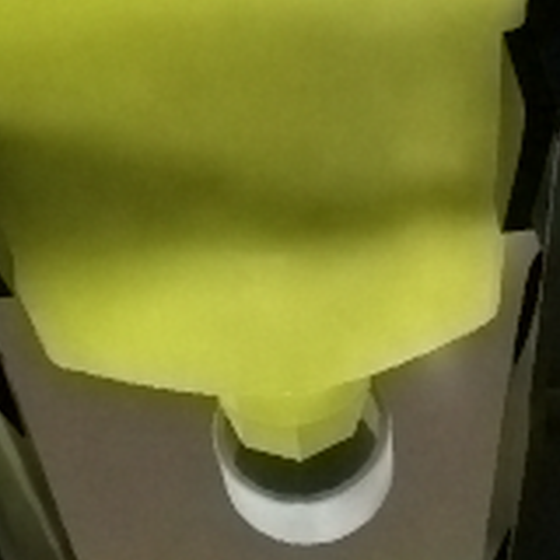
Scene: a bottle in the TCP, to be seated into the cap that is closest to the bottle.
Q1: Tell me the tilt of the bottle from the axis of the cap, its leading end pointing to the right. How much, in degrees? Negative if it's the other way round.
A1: -1
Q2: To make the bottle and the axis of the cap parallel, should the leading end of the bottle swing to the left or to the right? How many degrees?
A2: Right, 1°
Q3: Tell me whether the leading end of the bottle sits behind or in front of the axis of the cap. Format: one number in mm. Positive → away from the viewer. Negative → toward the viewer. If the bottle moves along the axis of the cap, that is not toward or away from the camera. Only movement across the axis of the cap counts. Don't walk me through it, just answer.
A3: 2
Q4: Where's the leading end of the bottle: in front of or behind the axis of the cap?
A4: Behind
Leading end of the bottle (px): (294, 393)
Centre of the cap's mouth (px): (301, 425)
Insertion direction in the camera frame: [0.17, 0.57, 0.80]
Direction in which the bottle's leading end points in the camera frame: [0.15, 0.57, 0.81]
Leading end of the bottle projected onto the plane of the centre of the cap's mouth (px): (298, 415)
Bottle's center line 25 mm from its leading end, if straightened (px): (276, 297)
